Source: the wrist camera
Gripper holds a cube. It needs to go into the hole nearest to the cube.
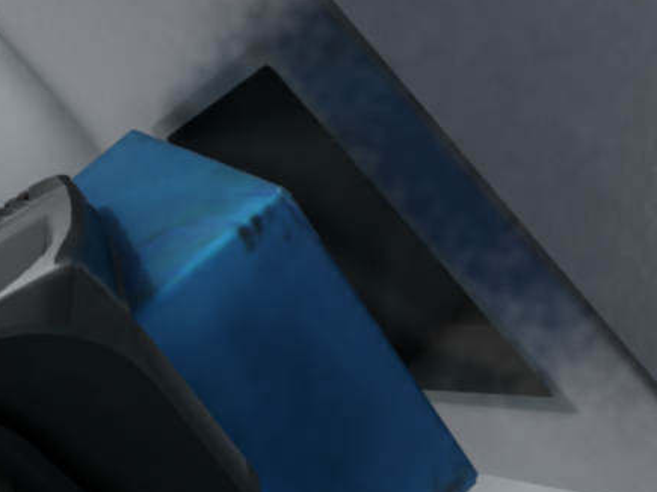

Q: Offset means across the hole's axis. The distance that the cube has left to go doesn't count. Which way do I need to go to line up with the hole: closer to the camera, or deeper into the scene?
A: Closer to the camera.

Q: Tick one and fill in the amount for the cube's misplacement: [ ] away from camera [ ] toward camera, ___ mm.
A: Away from camera, 7.0 mm

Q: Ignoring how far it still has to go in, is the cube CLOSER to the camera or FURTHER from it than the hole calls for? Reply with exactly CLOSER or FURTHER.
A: FURTHER

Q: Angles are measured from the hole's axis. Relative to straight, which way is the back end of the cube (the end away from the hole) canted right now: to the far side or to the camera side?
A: Far side

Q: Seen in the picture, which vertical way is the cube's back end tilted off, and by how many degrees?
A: Up, 3°
